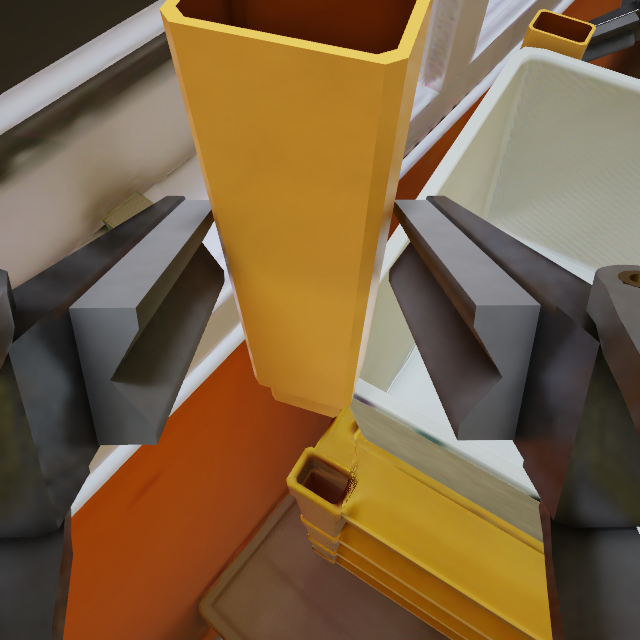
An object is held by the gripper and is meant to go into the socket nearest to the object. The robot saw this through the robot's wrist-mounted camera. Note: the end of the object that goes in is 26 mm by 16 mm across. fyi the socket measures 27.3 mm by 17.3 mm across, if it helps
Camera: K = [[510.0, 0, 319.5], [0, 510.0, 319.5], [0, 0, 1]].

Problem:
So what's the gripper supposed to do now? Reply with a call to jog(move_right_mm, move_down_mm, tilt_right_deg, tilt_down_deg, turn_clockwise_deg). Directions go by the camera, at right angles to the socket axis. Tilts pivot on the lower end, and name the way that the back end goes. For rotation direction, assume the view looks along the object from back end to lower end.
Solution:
jog(3.2, 10.3, -1, 2, 14)
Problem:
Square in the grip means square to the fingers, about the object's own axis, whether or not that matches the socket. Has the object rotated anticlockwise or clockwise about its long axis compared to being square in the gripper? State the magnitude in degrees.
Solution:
Clockwise, 19 deg
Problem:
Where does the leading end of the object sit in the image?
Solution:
(310, 389)
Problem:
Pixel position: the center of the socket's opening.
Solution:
(322, 480)
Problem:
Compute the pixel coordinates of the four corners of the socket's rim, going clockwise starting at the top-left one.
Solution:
(310, 454), (350, 479), (335, 506), (294, 480)
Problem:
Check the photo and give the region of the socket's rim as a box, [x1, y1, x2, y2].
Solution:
[294, 454, 350, 506]
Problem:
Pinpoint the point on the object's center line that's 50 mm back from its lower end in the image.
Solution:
(309, 324)
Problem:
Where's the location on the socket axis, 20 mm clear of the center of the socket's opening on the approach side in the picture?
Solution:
(322, 472)
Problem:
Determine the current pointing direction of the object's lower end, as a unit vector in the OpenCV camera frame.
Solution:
[-0.01, 0.50, 0.87]
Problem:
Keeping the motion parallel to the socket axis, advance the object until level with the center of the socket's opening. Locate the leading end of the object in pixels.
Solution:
(317, 461)
